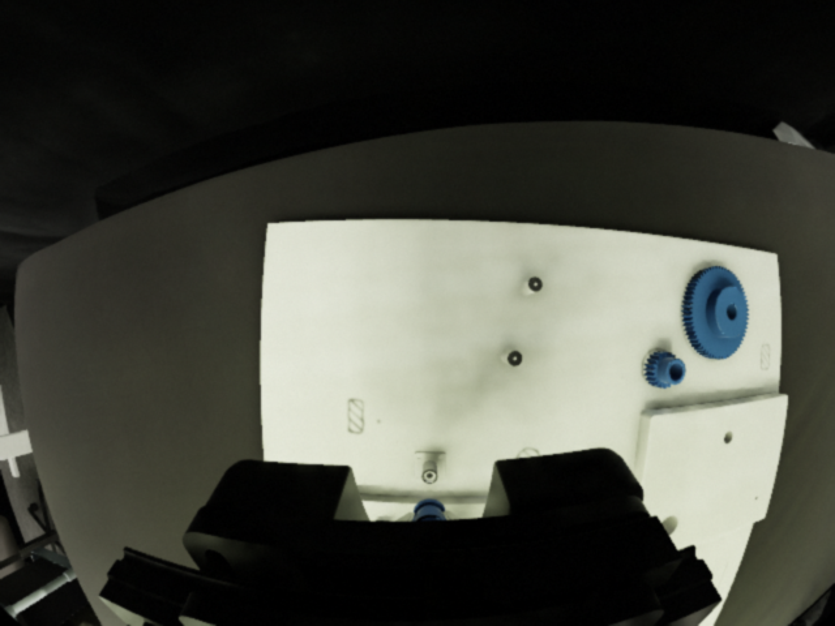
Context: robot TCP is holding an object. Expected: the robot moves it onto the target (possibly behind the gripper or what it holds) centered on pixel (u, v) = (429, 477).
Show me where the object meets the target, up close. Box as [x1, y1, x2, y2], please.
[350, 410, 490, 550]
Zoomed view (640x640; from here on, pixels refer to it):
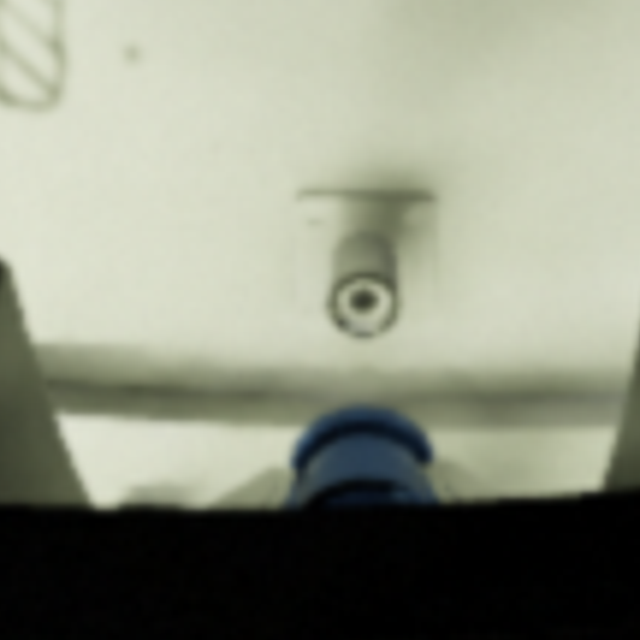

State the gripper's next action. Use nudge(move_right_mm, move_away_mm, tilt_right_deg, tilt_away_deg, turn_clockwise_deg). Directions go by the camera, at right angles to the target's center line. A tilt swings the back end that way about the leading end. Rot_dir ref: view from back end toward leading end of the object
nudge(0.2, -4.8, -1, -1, 0)

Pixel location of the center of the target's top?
x=364, y=306

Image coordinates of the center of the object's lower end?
x=362, y=465

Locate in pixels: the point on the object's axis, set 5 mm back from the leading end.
x=363, y=489

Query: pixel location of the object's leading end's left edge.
x=288, y=465

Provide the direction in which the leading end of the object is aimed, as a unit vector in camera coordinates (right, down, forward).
[0.01, 0.04, 1.00]

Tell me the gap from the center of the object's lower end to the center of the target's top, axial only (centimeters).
3.14 cm

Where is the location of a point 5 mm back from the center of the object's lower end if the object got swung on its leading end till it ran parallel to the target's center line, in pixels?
x=362, y=488

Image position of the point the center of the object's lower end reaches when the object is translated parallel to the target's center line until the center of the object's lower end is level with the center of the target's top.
x=362, y=343

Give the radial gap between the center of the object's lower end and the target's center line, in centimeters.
0.48 cm
